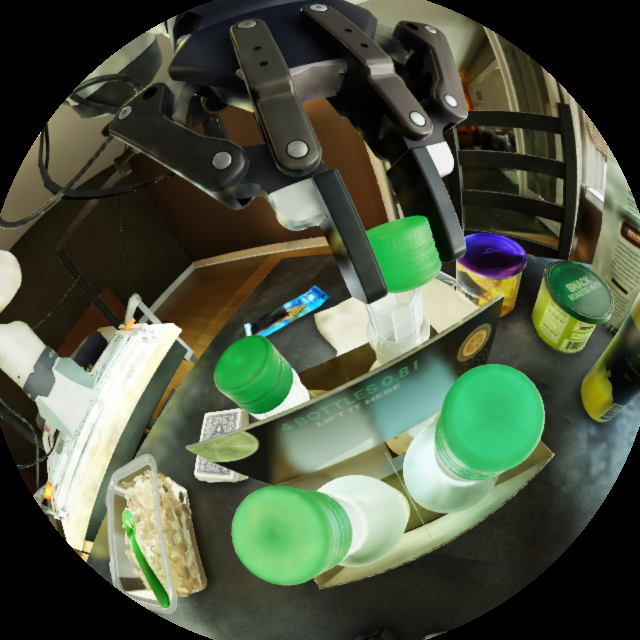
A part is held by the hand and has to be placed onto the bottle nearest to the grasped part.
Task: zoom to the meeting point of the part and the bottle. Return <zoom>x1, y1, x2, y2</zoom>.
<zoom>320, 220, 460, 360</zoom>
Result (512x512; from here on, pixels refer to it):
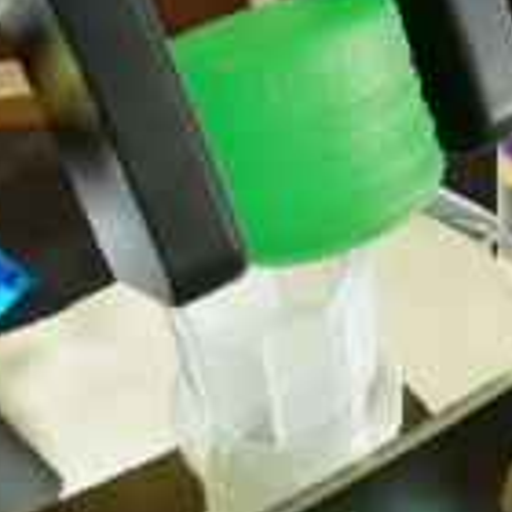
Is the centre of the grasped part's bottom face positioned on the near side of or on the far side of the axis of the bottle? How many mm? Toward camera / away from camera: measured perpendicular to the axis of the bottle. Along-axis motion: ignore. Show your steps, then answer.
Lower end at x=315, y=209, bottle at x=260, y=269
Gap along the axis ≈ 3.6 mm
Pushed straight on, it lands at x=319, y=239
Its miss has a component of 19.2 px to the far side
Scale that way ≈ 6.81 px/mm
Offset = 19.2 / 6.81 = 2.8 mm
Answer: Far side, 2.8 mm
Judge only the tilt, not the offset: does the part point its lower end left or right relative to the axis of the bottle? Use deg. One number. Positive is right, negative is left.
+7
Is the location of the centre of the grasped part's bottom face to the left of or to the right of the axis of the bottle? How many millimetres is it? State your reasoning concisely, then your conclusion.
Lower end at x=315, y=209, bottle at x=260, y=269
Gap along the axis ≈ 3.6 mm
Pushed straight on, it lands at x=319, y=239
Its miss has a component of 63.8 px right
Scale that way ≈ 10.55 px/mm
Offset = 63.8 / 10.55 = 6.0 mm
Answer: Right, 6.0 mm
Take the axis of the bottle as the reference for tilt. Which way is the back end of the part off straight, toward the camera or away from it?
Away from the camera, by 16°.
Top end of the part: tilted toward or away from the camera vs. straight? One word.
away
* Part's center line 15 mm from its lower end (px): x=263, y=54
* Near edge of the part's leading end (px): x=325, y=265
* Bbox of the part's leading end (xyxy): [188, 155, 445, 277]
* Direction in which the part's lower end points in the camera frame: [0.41, 0.82, 0.39]
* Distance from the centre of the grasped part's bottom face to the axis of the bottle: 6.7 mm
